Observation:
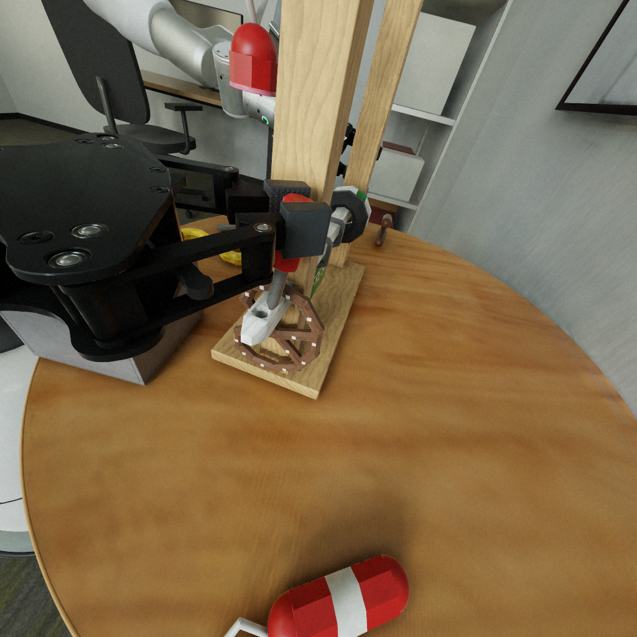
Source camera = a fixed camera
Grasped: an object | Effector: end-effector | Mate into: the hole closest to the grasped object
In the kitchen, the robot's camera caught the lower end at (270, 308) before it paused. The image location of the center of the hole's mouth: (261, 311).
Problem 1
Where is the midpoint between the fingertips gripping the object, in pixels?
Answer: (311, 216)
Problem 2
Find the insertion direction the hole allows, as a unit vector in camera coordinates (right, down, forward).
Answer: [-0.19, 0.73, 0.66]
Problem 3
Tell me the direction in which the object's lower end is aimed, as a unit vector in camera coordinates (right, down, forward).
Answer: [-0.32, 0.71, 0.62]
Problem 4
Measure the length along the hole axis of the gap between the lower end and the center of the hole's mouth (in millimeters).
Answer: 4 mm
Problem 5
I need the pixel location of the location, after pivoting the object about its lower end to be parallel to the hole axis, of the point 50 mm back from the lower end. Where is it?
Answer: (279, 211)
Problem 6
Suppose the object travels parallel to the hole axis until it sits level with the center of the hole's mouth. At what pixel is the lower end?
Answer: (270, 313)
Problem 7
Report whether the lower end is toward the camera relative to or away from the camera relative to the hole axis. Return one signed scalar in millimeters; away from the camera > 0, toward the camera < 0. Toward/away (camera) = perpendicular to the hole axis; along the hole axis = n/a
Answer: -1
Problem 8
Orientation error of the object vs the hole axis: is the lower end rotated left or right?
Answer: left
